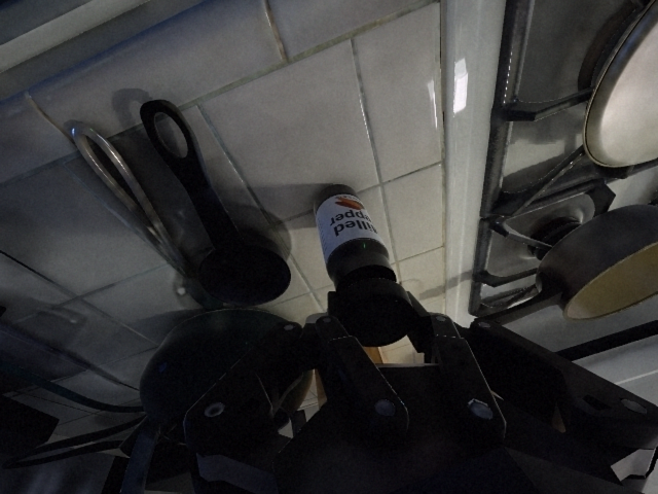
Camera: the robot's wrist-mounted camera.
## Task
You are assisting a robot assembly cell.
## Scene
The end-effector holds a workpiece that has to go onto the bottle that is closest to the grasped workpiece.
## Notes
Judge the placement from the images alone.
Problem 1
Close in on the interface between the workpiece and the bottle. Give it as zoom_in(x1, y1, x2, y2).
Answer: zoom_in(330, 240, 450, 360)
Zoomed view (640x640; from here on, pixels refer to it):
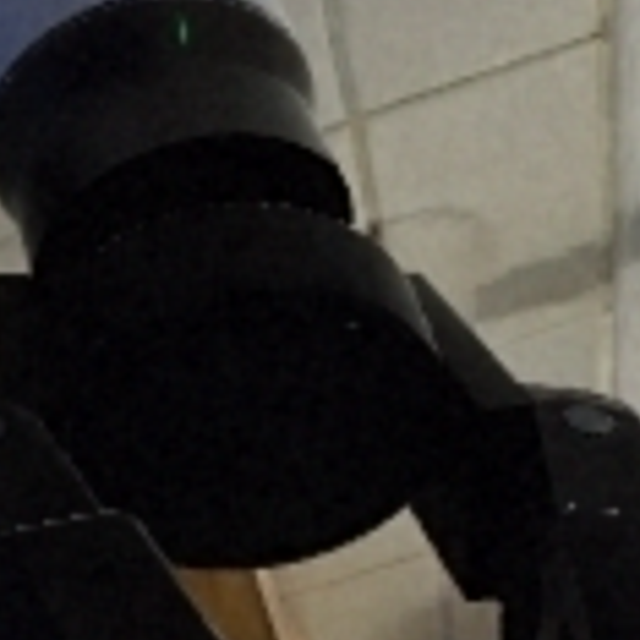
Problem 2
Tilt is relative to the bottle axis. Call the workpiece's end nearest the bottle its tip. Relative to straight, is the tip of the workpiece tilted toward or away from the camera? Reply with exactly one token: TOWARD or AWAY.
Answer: AWAY
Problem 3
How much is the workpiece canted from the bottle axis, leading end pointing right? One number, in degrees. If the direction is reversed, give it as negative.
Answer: 5.7
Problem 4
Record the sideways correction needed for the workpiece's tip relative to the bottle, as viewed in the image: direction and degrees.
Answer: Left, 5.7°
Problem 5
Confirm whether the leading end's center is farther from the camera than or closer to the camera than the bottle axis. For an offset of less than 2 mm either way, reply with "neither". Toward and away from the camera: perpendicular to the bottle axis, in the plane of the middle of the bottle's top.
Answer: farther
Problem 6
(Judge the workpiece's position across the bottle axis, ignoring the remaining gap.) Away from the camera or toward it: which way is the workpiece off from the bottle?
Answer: away
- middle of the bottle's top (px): [194, 253]
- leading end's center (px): [226, 350]
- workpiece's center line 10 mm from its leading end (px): [240, 416]
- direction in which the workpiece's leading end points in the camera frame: [-0.01, -0.52, 0.85]
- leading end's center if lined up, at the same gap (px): [220, 324]
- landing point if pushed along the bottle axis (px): [200, 279]
